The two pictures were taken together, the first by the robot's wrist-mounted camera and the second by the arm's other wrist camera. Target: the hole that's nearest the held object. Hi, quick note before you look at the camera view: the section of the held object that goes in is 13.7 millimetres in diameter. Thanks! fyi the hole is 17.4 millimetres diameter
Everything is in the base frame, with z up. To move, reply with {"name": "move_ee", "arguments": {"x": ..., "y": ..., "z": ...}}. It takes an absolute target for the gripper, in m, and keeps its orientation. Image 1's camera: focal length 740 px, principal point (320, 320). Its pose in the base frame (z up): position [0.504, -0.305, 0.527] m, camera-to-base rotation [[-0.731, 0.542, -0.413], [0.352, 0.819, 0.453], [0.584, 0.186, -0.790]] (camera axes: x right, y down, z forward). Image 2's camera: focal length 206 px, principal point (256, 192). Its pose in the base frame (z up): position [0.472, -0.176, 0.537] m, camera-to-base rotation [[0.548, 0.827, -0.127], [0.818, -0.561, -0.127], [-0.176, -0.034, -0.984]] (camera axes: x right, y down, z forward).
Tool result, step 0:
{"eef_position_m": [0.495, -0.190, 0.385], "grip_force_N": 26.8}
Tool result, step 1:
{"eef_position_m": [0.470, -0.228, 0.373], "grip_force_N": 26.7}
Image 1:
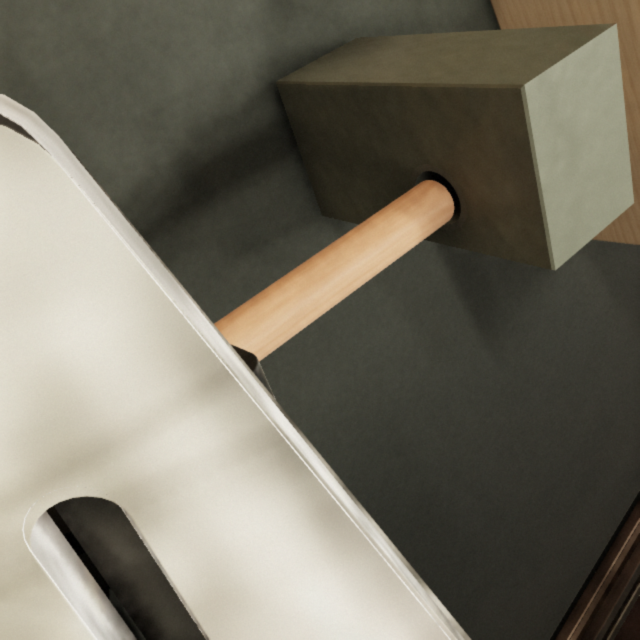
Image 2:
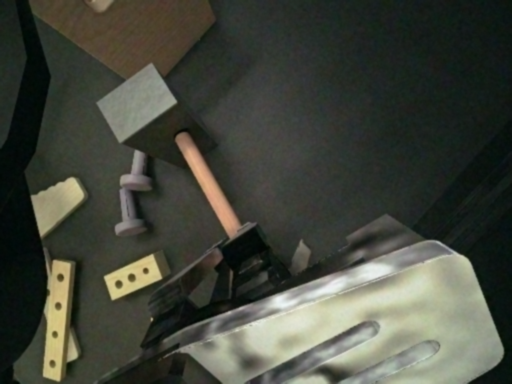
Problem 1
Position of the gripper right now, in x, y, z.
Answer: [0.470, -0.228, 0.373]
